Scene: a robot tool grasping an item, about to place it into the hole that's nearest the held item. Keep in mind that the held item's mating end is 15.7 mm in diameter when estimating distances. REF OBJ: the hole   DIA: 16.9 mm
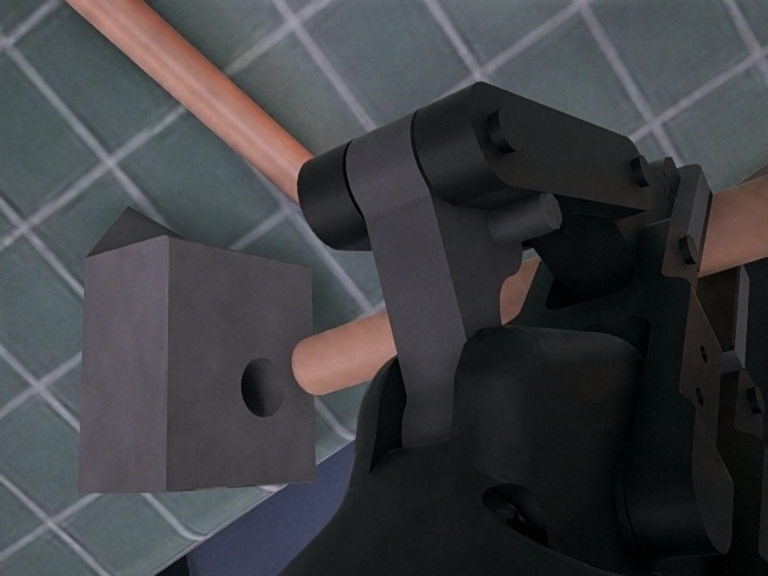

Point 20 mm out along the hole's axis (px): [315, 381]
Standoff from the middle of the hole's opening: 17.1 mm

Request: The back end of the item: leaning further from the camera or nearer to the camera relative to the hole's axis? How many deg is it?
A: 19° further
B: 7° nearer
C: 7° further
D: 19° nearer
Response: C

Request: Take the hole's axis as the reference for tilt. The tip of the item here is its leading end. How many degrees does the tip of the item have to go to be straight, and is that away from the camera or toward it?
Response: 7°, away from the camera
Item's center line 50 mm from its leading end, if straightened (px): [460, 350]
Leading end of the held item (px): [305, 369]
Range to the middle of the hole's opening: 24.7 cm

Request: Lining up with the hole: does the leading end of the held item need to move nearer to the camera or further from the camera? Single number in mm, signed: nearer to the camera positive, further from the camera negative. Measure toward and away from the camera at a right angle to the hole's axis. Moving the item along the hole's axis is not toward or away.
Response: -0.4
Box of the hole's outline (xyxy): [240, 357, 284, 417]
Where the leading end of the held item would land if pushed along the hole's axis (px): [260, 375]
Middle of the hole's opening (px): [263, 387]

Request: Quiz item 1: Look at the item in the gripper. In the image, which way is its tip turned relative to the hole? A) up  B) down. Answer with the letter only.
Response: B

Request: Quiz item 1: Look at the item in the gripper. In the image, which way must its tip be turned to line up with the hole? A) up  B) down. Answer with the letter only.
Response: A

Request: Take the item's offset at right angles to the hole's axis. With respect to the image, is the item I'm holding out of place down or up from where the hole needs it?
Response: up
